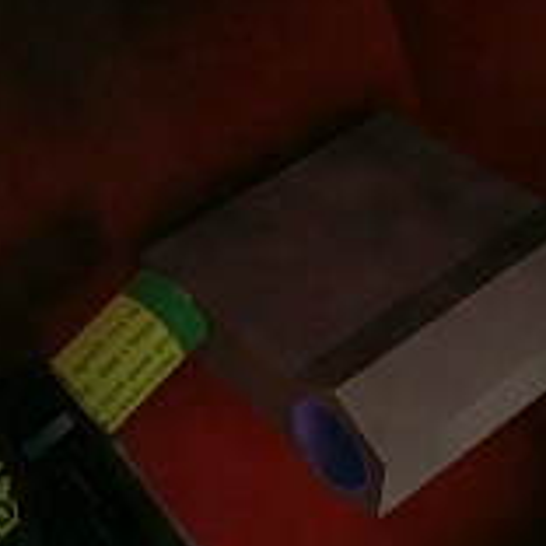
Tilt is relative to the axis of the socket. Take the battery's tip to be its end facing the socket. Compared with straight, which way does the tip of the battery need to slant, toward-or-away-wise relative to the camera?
Away from the camera

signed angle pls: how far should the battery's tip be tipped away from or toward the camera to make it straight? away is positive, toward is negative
+10.1°

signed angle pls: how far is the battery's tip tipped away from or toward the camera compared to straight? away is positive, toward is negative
-10.1°

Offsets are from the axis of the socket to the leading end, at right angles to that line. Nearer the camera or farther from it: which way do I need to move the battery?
Nearer the camera.

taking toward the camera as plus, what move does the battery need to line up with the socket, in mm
+3.3 mm

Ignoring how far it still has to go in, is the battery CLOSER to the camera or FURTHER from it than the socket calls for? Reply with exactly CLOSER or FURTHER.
FURTHER

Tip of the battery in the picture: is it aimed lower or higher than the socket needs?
higher

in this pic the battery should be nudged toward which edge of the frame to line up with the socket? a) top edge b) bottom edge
b

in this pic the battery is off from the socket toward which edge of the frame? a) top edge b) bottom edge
a

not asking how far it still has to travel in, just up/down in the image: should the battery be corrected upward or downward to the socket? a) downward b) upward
a
